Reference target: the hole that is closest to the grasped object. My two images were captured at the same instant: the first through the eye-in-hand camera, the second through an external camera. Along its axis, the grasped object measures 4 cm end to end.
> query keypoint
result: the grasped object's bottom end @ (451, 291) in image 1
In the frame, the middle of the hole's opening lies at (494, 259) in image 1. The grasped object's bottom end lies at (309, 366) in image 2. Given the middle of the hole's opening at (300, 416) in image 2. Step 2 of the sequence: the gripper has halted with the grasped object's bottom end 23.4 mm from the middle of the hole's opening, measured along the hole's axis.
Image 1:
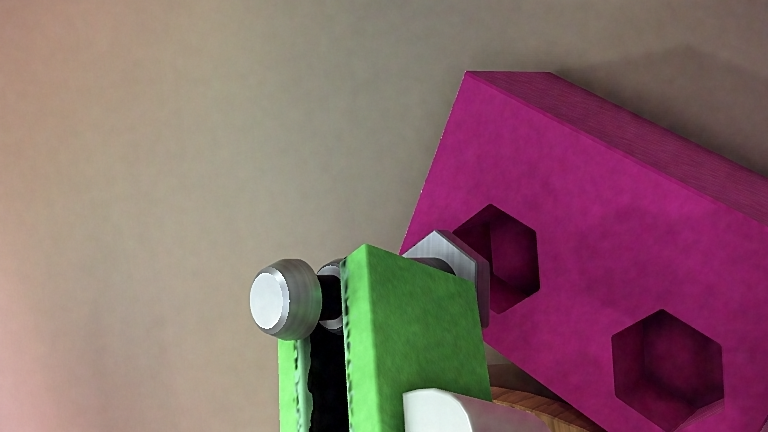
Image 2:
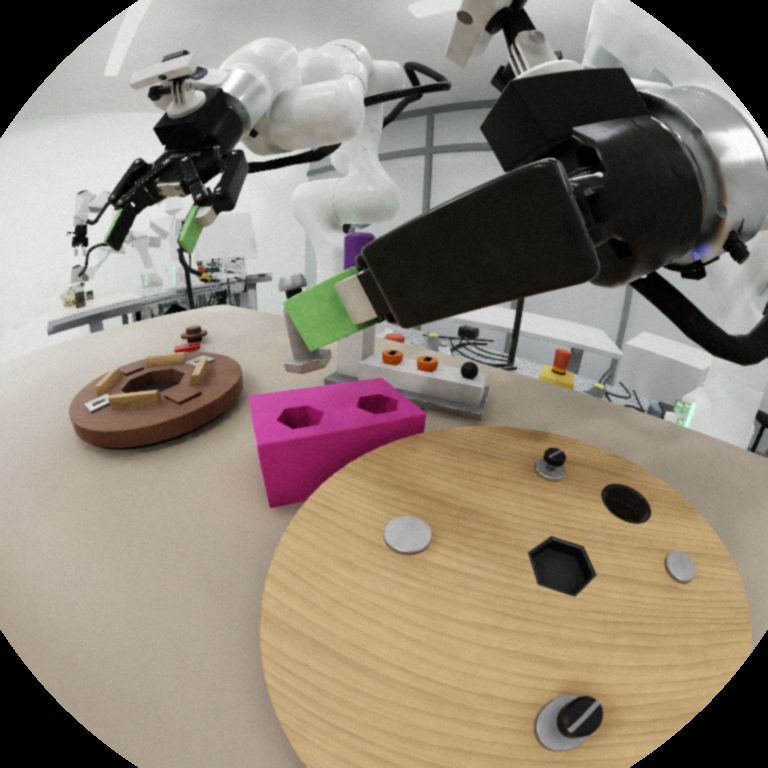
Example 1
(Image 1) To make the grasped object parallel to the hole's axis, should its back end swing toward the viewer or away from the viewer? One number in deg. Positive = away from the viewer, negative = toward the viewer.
-3

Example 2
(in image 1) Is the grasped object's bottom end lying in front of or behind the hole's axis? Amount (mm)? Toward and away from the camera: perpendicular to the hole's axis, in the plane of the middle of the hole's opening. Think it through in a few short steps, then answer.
Image 1: leading end at (451, 291), hole at (494, 259)
Image 2: leading end at (309, 366), hole at (300, 416)
Let g be the gap along the axis, d the offset away from image 1's camera, and s the offset downward in image 1
s ≈ 3.1 mm
In image 1 it looks 8.9 mm out along the axis: 0.55 g + 0.83 d - 0.01 s = 8.9
In image 2 it looks 21.7 mm out along the axis: 0.88 g - 0.41 d - 0.26 s = 21.7
Solving: g = 23.4 mm, d = -4.7 mm
=> 4.7 mm in front

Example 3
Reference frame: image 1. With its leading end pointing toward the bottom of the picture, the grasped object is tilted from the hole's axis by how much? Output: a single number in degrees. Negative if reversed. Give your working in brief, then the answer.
Leading end at (451, 291)
30 mm back along its center line: (321, 297)
If it were straight, that would be at (337, 330)
The difference has a component of 35.8 px toward the top of the picture
At about 6.64 px/mm, that's 35.8 / 6.64 = 5.4 mm
Its back end leans asin(5.4 / 30) = 10° that way, so its leading end points toward the bottom of the picture
=> +10

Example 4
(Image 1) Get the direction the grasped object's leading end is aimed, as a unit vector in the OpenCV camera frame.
[0.72, 0.03, 0.69]

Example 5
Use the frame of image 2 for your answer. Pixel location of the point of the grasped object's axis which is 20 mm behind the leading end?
(299, 321)

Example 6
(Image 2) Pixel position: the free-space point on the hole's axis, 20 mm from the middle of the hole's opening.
(298, 375)

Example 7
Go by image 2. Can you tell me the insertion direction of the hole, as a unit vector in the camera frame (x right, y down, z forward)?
[-0.05, 0.92, 0.39]

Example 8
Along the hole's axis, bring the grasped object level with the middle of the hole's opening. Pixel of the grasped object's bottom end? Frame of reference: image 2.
(311, 413)

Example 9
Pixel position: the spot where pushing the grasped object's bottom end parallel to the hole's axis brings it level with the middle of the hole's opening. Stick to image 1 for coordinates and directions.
(518, 268)
